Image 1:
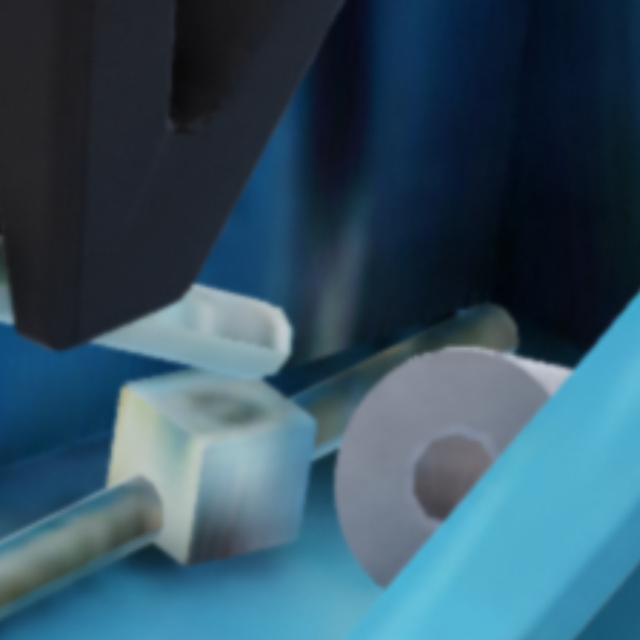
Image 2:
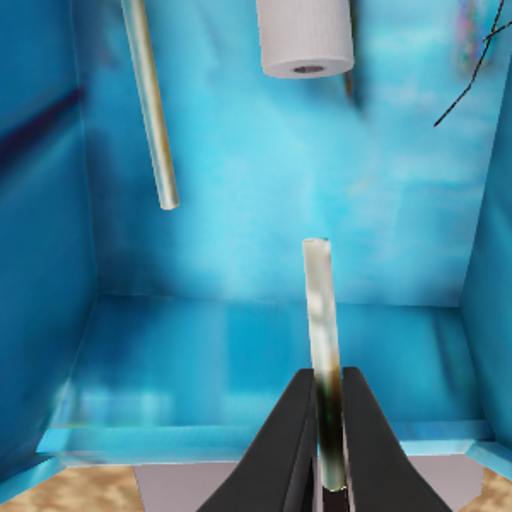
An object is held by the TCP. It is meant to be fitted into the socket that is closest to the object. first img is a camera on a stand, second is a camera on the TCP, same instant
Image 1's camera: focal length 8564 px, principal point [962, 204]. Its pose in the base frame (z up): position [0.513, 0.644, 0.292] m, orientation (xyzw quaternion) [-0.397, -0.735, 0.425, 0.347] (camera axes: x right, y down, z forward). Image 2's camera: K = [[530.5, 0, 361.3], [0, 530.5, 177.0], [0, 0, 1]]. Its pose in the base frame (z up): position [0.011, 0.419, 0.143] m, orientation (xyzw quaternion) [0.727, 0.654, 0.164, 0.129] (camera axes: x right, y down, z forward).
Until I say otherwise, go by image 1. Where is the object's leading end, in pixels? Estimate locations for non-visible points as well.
[259, 341]

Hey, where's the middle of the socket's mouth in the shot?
[454, 480]

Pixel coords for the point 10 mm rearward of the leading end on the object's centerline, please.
[191, 324]

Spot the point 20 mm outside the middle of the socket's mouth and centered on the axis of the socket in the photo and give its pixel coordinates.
[331, 455]

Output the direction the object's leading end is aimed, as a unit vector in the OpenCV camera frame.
[0.36, 0.12, 0.93]

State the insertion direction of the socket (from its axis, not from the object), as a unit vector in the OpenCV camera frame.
[0.36, 0.11, 0.93]

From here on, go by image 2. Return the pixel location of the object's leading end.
[315, 238]

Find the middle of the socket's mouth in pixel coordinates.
[308, 69]

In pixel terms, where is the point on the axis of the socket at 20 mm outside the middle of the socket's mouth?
[317, 167]

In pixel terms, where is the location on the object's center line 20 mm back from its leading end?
[324, 343]

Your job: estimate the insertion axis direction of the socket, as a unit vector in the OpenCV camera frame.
[-0.09, -1.00, 0.00]

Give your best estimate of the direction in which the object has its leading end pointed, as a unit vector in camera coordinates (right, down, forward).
[-0.08, -1.00, 0.01]

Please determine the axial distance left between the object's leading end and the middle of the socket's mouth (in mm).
34

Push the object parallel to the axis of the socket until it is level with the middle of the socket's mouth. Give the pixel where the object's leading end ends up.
[300, 63]

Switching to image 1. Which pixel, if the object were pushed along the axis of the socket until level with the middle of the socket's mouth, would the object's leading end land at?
[471, 388]

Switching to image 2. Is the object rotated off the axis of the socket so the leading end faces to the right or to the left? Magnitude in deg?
0°

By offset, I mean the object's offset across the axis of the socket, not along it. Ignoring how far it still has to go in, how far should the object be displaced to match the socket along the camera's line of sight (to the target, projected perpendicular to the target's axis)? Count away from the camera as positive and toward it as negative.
+6 mm

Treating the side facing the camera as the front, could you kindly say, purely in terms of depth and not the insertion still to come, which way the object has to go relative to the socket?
Toward the back

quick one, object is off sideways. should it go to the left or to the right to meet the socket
to the right

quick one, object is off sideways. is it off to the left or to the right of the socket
to the left
